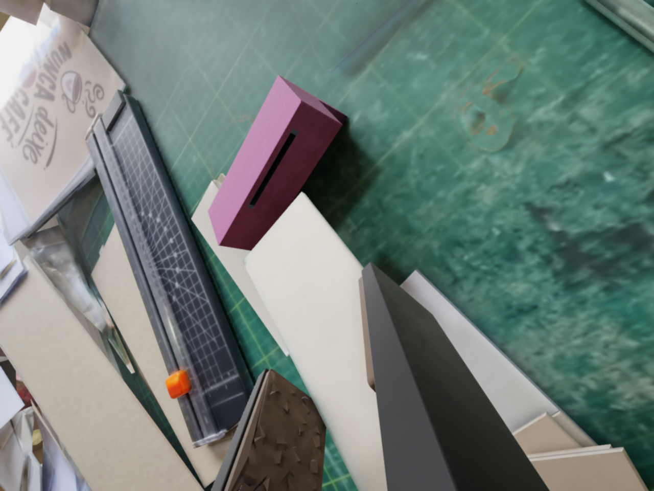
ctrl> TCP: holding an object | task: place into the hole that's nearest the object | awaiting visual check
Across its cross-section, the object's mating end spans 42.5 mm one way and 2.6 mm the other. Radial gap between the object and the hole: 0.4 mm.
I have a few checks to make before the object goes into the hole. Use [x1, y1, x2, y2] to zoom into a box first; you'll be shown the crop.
[170, 121, 540, 491]
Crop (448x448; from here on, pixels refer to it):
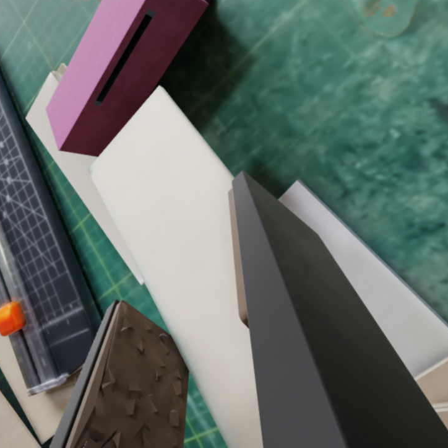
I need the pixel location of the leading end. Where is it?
[123, 129]
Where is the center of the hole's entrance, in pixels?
[122, 61]
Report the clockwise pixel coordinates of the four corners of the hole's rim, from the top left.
[145, 13], [152, 17], [102, 102], [95, 100]
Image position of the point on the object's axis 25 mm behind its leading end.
[153, 176]
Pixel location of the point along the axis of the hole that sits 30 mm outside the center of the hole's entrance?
[148, 105]
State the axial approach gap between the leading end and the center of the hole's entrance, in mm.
32
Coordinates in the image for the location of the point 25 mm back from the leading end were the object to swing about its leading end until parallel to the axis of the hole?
[147, 178]
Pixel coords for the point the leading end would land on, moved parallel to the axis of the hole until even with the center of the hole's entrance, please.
[99, 78]
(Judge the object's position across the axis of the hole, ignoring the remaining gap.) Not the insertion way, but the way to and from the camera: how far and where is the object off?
3 mm too far from the camera
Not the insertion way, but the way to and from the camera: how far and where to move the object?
3 mm closer to the camera
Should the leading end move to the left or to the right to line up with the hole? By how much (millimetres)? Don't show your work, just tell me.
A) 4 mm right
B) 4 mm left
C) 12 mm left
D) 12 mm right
D
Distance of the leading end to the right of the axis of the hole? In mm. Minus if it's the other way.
-12
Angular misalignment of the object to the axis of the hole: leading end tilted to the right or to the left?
Left
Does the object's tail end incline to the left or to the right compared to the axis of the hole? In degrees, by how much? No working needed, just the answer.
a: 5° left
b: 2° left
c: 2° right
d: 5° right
d
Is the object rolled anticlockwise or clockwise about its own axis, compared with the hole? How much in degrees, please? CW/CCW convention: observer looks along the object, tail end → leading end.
11° clockwise
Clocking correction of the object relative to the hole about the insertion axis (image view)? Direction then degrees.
CCW 11 deg
